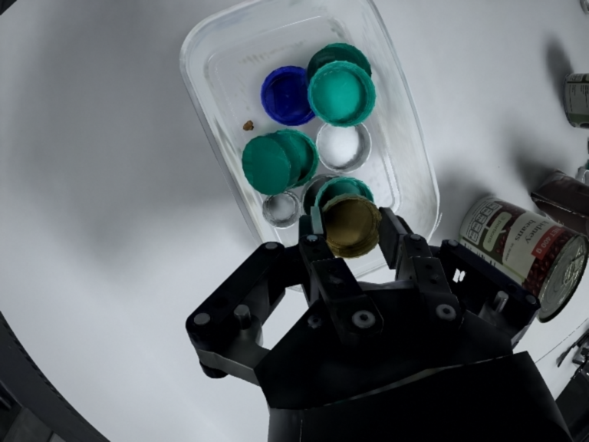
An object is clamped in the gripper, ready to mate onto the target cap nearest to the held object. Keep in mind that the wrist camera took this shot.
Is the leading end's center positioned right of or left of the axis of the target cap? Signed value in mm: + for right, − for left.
-2

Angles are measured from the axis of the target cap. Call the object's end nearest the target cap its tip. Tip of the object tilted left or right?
Right

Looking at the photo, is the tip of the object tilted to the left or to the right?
To the right.

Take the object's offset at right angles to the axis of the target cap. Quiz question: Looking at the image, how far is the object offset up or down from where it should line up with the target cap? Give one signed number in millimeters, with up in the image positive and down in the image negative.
-6 mm

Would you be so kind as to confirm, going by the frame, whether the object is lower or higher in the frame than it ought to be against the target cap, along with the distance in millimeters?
Lower, 6 mm

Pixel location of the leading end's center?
(348, 222)

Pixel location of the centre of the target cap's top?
(346, 208)

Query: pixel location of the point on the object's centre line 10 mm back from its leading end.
(350, 228)

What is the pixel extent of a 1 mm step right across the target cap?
1.4

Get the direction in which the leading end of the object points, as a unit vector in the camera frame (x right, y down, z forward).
[0.03, -0.37, 0.93]

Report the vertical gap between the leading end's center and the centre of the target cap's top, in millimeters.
11 mm

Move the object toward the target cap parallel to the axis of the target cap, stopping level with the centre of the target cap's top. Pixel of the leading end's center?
(343, 217)
